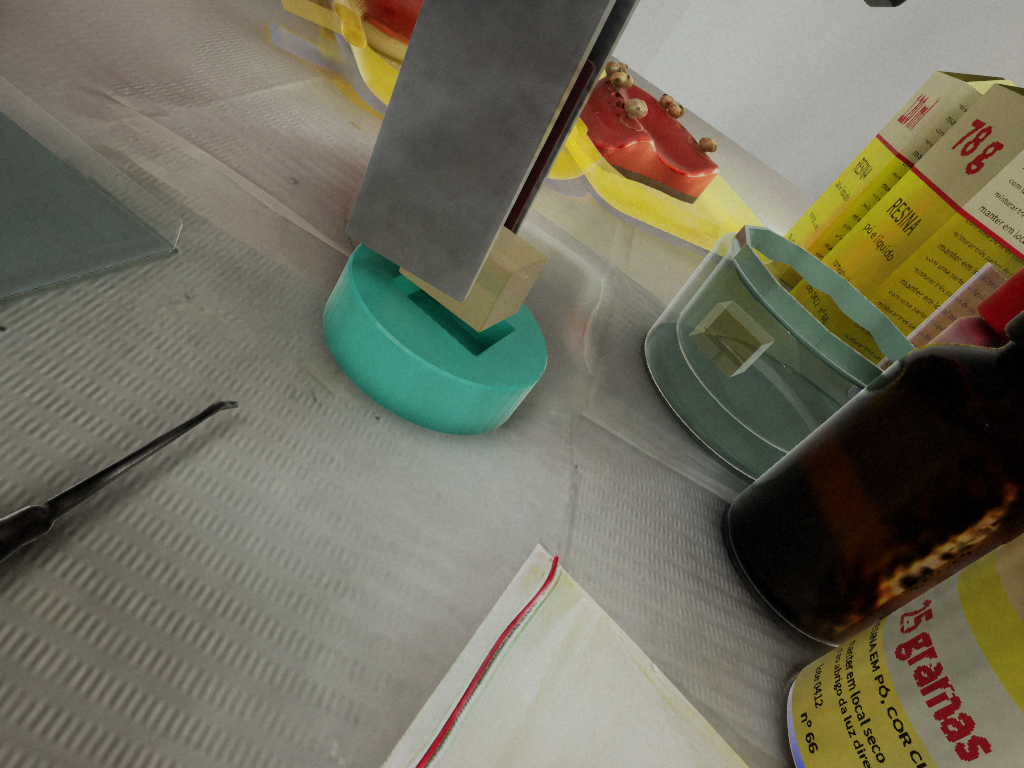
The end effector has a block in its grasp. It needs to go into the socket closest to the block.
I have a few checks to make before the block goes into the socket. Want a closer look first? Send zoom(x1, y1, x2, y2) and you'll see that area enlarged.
zoom(290, 160, 530, 400)
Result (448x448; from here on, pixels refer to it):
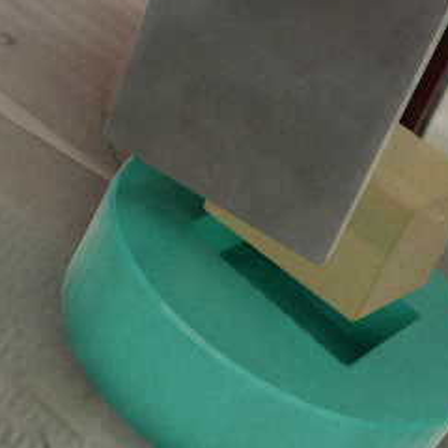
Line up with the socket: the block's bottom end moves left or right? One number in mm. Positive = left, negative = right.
-0.7
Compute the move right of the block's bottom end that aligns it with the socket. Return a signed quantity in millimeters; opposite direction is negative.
+0.7
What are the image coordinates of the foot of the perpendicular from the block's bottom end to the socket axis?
[324, 248]
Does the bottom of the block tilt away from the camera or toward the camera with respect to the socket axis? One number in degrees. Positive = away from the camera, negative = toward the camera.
-1
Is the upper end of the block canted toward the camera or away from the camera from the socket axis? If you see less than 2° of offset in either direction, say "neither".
neither
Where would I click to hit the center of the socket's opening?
[308, 272]
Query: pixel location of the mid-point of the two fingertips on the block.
[267, 153]
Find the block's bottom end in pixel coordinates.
[316, 248]
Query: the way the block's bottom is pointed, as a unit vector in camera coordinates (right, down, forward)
[-0.44, 0.73, 0.52]
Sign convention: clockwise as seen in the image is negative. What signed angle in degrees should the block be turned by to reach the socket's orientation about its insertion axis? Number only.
2
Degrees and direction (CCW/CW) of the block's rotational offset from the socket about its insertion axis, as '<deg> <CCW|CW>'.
2 CW
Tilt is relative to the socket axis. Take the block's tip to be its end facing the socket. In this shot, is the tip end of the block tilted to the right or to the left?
It's tilted to the right.
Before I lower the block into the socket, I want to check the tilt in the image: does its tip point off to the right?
Yes
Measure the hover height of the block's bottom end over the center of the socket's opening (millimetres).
3.6
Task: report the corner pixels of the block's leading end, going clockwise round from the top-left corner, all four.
[200, 208], [284, 181], [425, 285], [352, 325]
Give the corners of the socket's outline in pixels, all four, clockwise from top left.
[183, 224], [274, 189], [421, 316], [346, 367]
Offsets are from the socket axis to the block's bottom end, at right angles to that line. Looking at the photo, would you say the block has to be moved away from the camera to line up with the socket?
Yes
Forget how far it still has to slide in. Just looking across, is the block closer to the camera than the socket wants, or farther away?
closer
